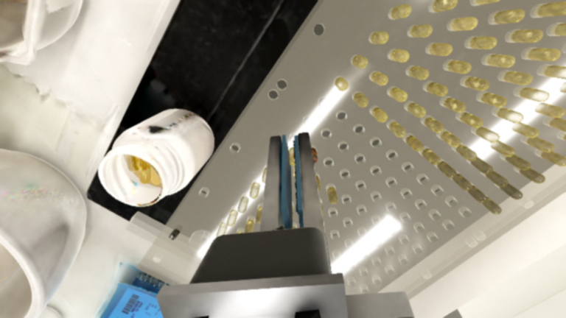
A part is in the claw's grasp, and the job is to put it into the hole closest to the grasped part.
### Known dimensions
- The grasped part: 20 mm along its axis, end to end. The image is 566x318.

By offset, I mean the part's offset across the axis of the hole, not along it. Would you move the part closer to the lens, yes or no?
Yes
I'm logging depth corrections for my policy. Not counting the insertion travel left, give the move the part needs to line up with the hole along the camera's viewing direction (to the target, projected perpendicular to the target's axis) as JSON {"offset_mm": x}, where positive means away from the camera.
{"offset_mm": -2}
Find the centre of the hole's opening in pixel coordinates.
(294, 139)
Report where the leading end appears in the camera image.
(293, 150)
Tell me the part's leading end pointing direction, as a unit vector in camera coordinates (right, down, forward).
[0.05, -0.40, 0.92]
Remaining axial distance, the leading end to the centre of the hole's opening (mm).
13 mm
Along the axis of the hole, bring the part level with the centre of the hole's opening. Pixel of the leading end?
(293, 142)
